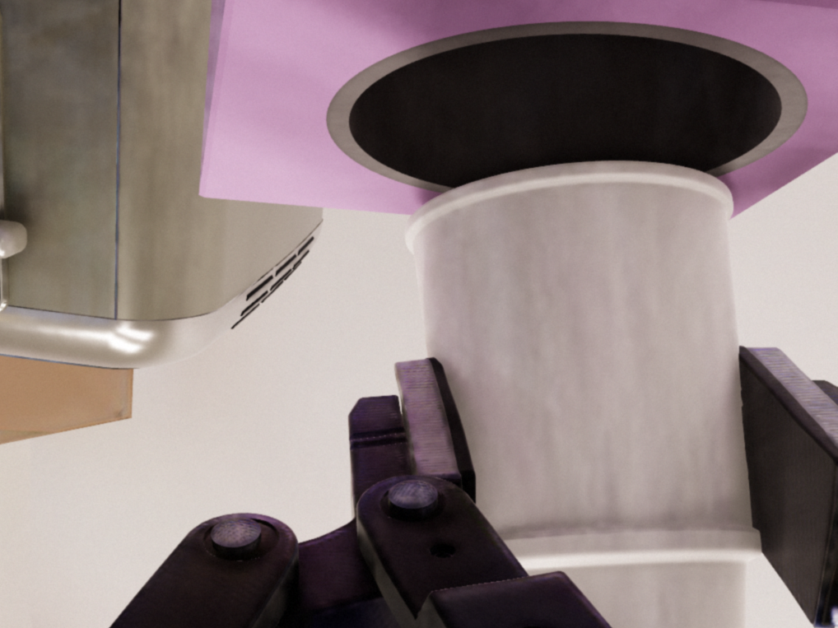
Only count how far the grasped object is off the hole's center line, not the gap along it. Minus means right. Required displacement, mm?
1 mm
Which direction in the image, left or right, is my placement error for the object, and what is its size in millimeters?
Right, 1 mm
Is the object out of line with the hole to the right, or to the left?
right
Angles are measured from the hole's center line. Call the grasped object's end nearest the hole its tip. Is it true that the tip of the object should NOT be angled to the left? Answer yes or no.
yes
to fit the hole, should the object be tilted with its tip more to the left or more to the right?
right
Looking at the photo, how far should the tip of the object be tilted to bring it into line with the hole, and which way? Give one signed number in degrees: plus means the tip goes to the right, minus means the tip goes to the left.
5°
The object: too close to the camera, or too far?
Too far
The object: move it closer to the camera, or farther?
Closer
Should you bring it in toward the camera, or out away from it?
In toward the camera
